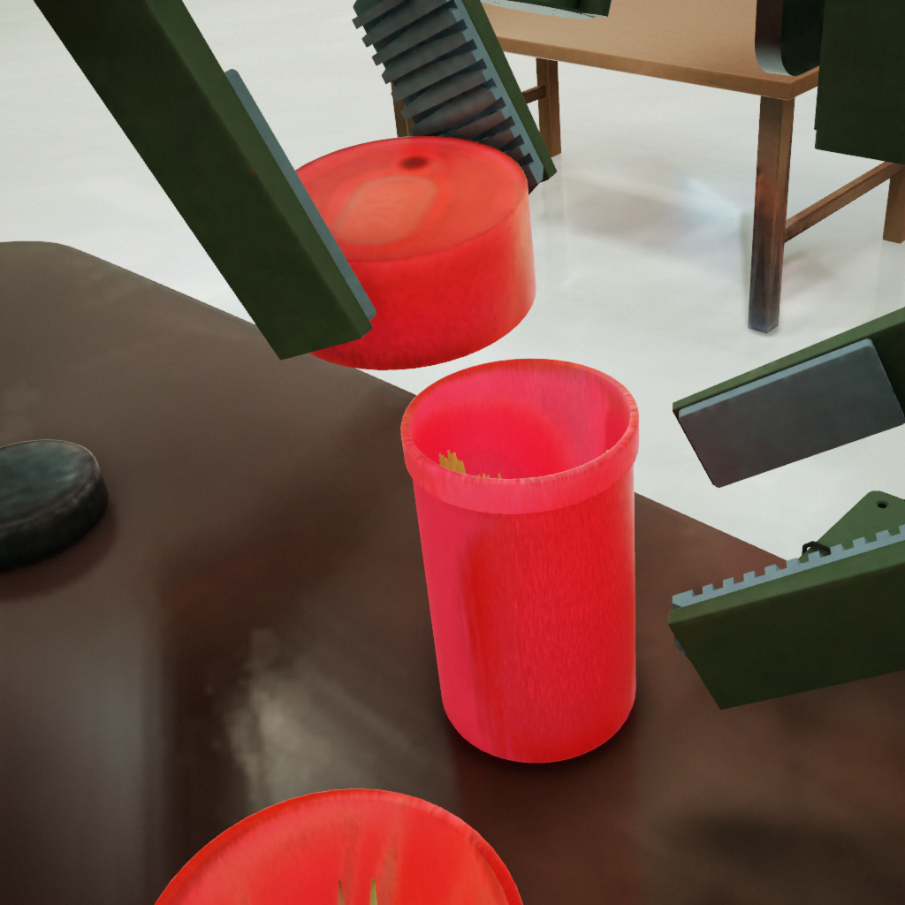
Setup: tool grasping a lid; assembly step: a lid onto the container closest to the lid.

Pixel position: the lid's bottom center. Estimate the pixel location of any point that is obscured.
(408, 294)

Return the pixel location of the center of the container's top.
(518, 414)

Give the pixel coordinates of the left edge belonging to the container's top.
(399, 426)

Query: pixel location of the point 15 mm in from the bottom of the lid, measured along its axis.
(398, 228)

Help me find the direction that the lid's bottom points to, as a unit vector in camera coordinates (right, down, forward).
[0.10, 0.76, 0.64]

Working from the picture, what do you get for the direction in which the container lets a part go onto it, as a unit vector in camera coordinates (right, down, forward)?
[0.09, 0.83, 0.55]

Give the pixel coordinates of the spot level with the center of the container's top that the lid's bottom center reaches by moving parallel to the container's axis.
(420, 389)

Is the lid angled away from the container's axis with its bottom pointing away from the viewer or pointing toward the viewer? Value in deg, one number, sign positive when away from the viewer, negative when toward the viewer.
+7

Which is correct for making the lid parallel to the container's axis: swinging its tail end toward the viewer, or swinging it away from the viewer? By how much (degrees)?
7° away

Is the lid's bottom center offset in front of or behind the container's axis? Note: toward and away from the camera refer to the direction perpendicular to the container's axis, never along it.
Behind

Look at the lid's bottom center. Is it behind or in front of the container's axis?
Behind

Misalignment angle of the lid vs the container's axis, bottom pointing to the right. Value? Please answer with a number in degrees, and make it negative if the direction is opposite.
+1

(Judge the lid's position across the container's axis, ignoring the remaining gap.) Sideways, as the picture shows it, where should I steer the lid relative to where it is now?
Further right

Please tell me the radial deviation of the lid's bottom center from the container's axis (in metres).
0.024
